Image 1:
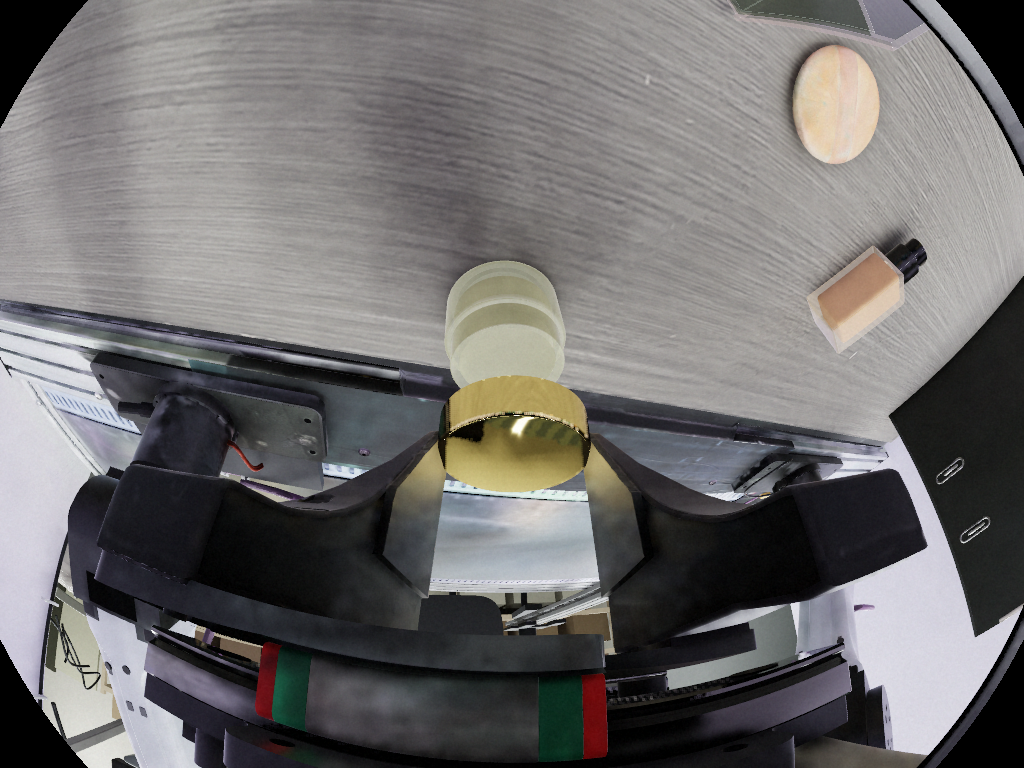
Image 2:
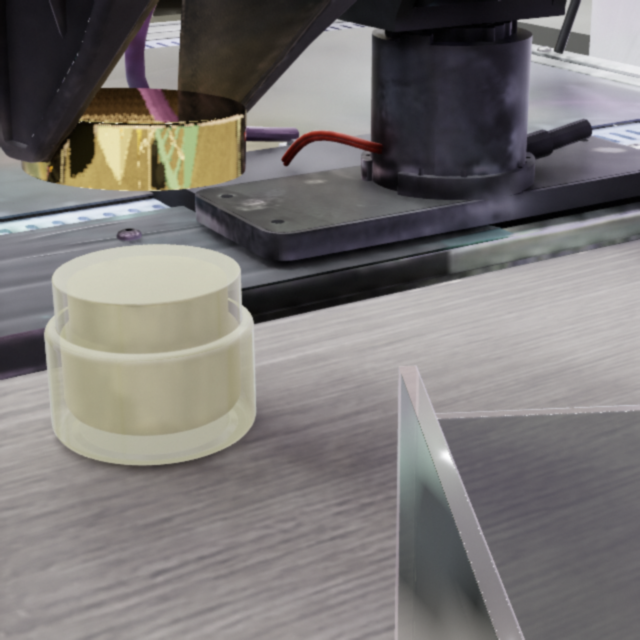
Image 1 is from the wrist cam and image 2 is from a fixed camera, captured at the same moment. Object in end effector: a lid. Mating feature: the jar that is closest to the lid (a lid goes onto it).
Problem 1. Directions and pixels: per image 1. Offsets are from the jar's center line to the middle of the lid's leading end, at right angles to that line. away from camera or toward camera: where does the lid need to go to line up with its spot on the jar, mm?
toward camera, 2.1 mm
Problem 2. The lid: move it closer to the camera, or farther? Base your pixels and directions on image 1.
Closer
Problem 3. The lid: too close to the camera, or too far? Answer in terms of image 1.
Too far
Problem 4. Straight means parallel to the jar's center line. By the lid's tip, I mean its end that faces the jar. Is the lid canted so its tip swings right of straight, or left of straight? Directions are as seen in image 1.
Right
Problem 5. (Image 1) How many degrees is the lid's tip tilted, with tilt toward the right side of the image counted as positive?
4°
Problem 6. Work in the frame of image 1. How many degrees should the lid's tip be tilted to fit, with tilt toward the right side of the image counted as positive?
-4°
